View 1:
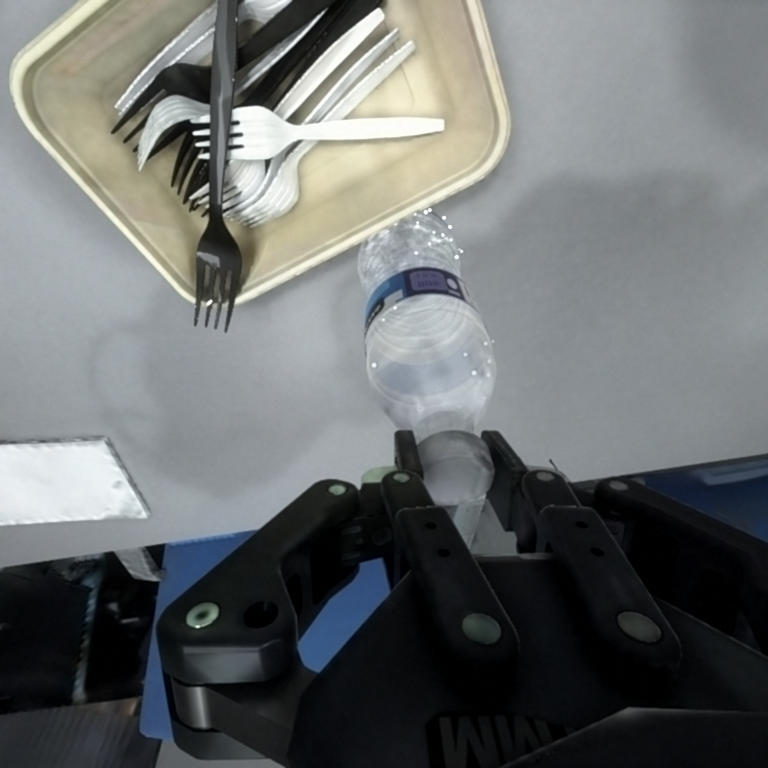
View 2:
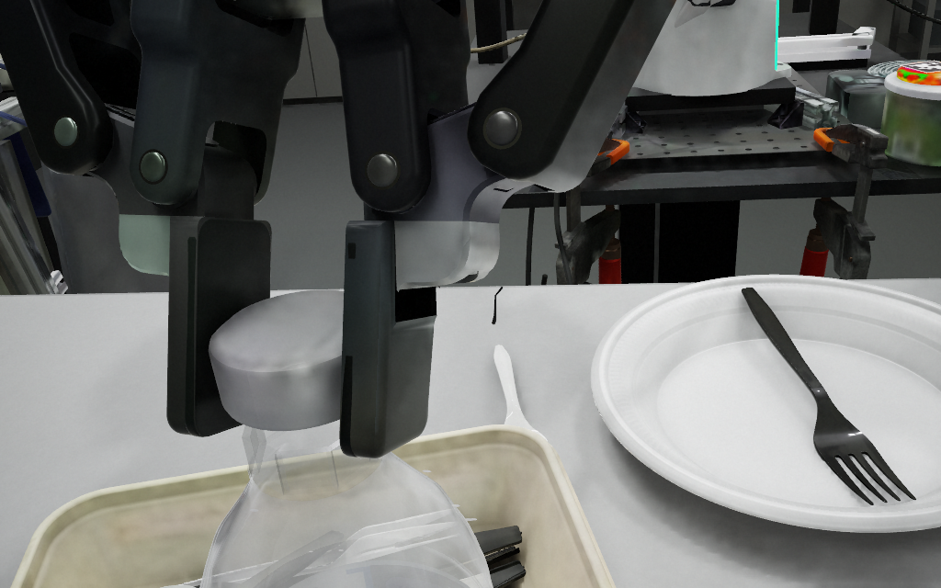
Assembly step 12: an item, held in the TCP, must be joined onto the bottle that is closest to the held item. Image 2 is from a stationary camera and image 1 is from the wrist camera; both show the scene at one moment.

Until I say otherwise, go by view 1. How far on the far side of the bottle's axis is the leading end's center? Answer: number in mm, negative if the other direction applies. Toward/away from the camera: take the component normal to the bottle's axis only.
-2

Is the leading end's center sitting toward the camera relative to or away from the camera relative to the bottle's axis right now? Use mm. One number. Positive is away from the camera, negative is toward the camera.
-2

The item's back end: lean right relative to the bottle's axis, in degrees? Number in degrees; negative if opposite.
-1
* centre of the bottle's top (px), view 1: (447, 449)
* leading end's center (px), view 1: (449, 456)
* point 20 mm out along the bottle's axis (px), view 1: (457, 492)
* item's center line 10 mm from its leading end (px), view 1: (453, 477)
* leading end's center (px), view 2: (307, 384)
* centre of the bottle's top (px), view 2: (309, 414)
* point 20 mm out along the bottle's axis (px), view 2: (290, 316)
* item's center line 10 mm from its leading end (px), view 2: (297, 335)
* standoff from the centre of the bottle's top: 5 mm
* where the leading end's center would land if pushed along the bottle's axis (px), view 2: (311, 408)
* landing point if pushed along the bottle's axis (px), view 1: (446, 446)

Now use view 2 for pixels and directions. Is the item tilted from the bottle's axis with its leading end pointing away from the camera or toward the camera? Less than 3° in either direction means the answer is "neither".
neither

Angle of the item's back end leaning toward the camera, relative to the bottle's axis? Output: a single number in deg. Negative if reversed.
-1

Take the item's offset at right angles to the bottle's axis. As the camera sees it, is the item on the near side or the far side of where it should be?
the far side

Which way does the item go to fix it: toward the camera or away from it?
Toward the camera, 2 mm.
